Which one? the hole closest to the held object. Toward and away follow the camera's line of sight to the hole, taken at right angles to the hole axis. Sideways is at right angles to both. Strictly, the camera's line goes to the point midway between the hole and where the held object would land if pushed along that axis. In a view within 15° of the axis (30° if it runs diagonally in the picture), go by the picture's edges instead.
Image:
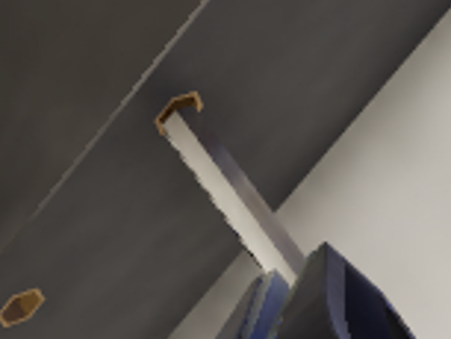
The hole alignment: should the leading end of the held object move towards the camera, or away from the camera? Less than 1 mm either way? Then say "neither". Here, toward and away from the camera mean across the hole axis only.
away

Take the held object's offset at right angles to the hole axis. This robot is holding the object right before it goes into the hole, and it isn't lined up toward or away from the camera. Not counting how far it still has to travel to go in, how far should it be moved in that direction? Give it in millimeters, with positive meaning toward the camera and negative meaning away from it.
-3 mm

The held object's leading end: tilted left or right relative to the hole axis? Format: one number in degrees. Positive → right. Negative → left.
3.2

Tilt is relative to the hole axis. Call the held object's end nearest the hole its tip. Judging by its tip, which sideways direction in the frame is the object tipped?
Right

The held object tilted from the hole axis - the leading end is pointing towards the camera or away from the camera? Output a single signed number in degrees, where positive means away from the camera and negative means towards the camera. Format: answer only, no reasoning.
-0.8

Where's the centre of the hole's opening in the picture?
(179, 113)

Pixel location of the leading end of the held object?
(179, 119)

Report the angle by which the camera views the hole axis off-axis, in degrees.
58.6

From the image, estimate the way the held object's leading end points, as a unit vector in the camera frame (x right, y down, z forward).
[-0.51, -0.67, 0.54]

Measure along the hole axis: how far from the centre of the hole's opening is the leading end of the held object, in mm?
3 mm

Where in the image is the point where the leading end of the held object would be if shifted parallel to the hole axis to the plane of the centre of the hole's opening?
(168, 106)

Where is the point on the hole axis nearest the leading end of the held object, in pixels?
(190, 126)
